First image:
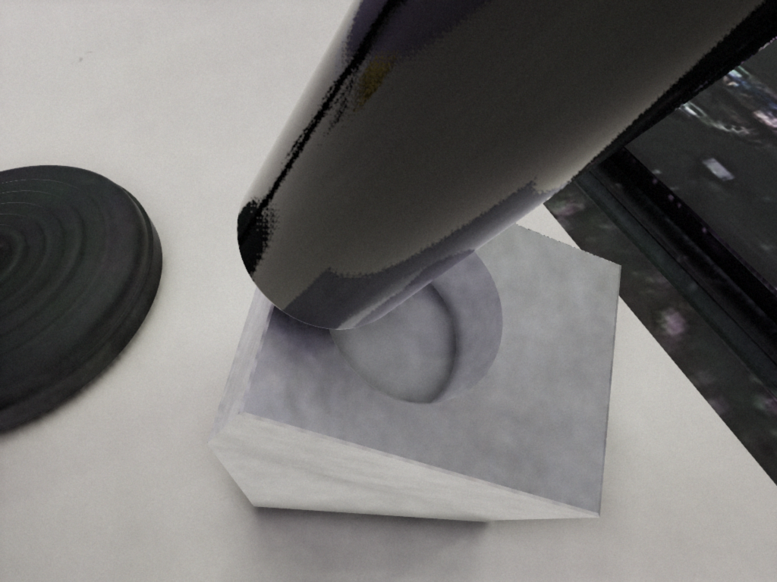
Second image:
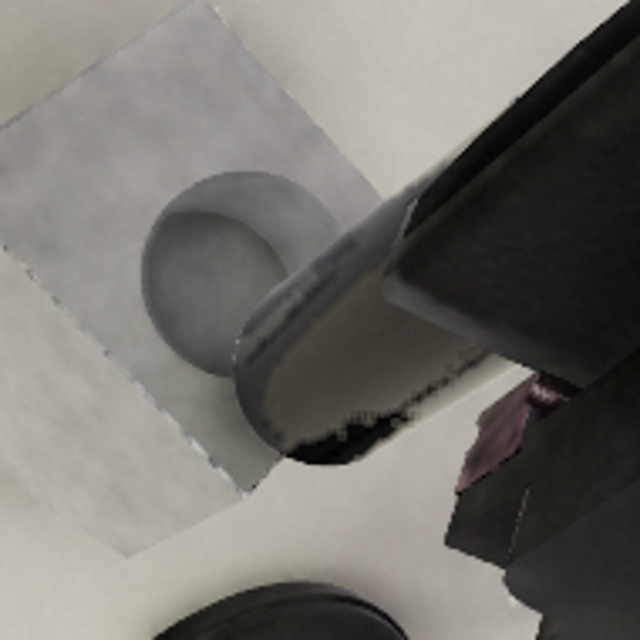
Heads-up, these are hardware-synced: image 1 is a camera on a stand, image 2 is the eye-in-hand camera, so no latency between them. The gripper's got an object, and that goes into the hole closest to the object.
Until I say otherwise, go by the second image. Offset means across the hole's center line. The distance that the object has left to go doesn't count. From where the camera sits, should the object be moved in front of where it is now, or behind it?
in front

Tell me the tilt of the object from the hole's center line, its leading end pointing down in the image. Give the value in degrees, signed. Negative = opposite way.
3

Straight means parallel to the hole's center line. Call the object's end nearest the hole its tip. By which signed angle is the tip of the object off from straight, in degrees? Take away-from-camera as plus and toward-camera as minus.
+3°

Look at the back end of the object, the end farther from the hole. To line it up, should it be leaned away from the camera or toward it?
Away
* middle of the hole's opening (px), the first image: (417, 307)
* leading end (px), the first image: (326, 243)
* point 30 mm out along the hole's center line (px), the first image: (487, 255)
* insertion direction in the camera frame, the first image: [-0.35, 0.31, 0.89]
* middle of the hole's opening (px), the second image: (251, 271)
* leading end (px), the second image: (328, 368)
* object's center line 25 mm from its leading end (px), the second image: (390, 325)
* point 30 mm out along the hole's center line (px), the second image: (333, 218)
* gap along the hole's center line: 4.6 mm
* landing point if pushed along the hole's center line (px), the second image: (316, 375)
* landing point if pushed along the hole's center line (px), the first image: (319, 251)
